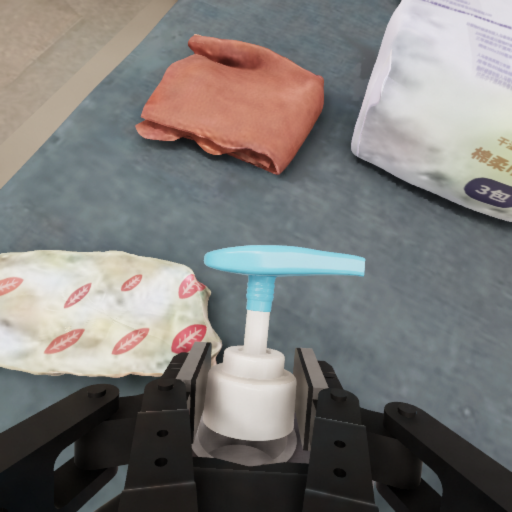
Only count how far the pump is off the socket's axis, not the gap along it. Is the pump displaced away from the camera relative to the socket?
No
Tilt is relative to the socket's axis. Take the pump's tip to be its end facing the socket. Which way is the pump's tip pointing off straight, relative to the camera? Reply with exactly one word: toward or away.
toward
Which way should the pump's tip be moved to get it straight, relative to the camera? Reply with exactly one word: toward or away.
away
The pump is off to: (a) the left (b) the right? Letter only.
b
